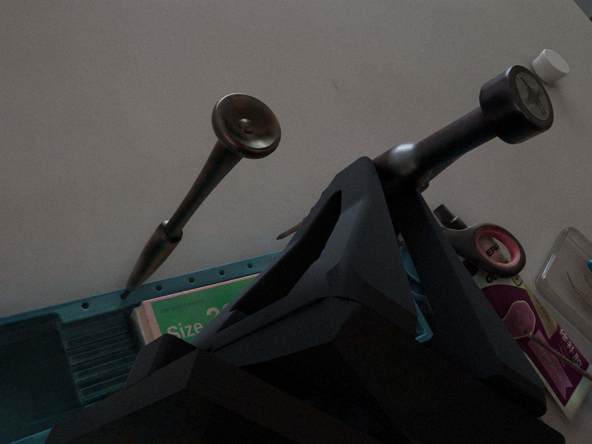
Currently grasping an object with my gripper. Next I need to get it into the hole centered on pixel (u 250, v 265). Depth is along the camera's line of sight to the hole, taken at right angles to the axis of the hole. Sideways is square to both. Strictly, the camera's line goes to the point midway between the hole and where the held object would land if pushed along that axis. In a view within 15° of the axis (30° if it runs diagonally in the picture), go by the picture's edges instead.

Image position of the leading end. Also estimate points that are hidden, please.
[276, 239]

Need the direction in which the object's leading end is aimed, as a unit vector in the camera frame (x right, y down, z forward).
[-0.56, 0.32, 0.76]

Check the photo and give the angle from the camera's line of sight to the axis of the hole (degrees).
35°

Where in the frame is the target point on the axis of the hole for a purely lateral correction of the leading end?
[283, 225]

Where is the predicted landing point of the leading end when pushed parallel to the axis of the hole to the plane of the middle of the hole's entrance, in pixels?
[243, 278]

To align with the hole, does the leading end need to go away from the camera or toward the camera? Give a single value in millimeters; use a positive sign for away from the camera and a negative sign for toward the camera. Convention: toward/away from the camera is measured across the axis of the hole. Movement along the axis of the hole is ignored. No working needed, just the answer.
8

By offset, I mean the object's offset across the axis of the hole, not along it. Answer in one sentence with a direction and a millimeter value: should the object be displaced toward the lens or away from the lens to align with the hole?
It should be displaced 8 mm away from the lens.

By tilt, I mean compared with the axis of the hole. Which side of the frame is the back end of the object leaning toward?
Right

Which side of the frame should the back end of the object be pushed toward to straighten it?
Left

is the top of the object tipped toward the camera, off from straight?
yes

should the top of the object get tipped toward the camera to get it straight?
no
